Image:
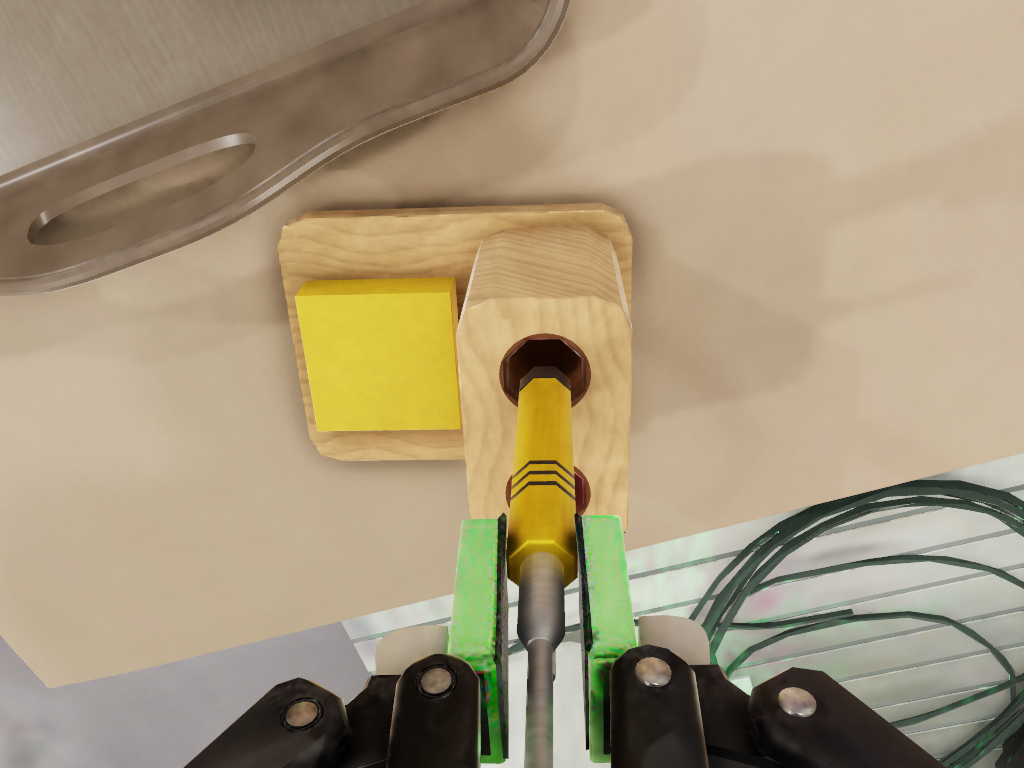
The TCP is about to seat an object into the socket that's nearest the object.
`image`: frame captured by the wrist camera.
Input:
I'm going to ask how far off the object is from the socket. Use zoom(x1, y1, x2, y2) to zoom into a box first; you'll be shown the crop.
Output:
zoom(450, 280, 680, 510)
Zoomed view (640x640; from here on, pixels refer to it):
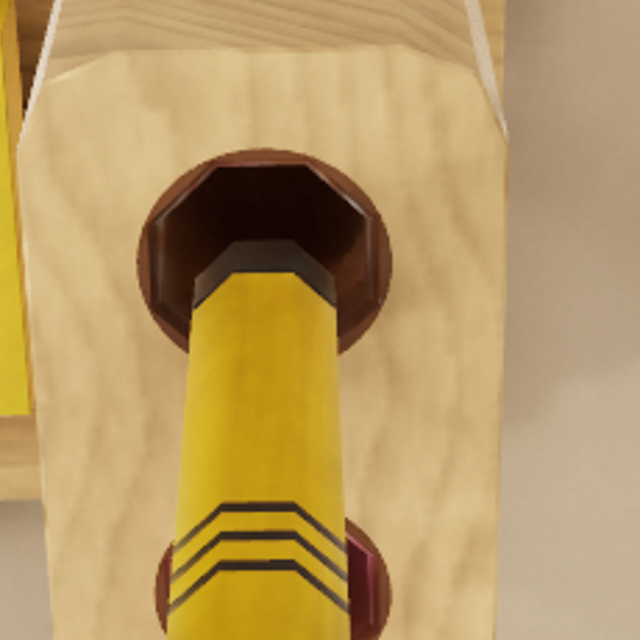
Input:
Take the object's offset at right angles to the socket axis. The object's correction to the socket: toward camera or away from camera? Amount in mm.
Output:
Toward camera, 1.5 mm.
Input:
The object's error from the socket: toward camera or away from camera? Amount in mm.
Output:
Away from camera, 1.5 mm.
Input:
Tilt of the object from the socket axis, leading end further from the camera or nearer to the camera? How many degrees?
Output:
further, 1°
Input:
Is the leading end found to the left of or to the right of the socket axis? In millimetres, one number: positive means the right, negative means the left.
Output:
0.2
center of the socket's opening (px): [264, 265]
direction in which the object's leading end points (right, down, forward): [0.04, -0.44, 0.90]
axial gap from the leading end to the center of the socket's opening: 4.0 mm
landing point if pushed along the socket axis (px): [265, 279]
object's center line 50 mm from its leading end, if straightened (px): [260, 603]
